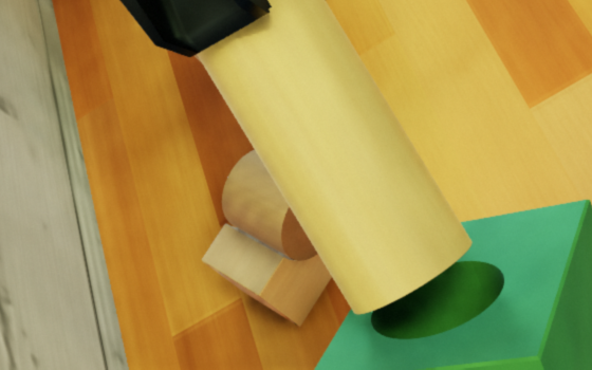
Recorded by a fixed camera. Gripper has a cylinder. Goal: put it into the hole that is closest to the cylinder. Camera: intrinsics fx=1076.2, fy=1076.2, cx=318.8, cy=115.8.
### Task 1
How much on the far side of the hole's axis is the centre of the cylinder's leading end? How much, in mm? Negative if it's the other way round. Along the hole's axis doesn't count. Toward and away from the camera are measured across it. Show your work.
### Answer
Leading end at [412, 276], hole at [436, 298]
Gap along the axis ≈ 7.1 mm
Pushed straight in, it lands at [424, 305]
Its miss has a component of 1.8 px to the near side
Scale that way ≈ 2.12 px/mm
Offset = 1.8 / 2.12 = 0.8 mm
Answer: -0.8

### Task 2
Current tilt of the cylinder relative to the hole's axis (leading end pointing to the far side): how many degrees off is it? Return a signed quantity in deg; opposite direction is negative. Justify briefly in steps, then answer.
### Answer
If it were straight, the cylinder would be seen about 65° from end-on
It's seen about 80° from end-on
Its back end leans 80 - 65 = 15° to the far side, so its leading end points to the near side
Answer: -15

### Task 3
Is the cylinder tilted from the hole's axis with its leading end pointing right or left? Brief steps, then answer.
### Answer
Leading end at [412, 276]
50 mm back along its center line: [291, 76]
If it were straight, that would be at [328, 64]
The difference has a component of 40.8 px left
At about 4.82 px/mm, that's 40.8 / 4.82 = 8.5 mm
Its back end leans asin(8.5 / 50) = 10° that way, so its leading end points right
Answer: right
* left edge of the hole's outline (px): [371, 323]
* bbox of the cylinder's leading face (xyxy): [354, 240, 472, 314]
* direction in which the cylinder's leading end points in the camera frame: [0.52, 0.85, 0.00]
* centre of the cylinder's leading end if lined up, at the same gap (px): [425, 270]
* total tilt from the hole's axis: 18°
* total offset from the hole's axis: 3.2 mm
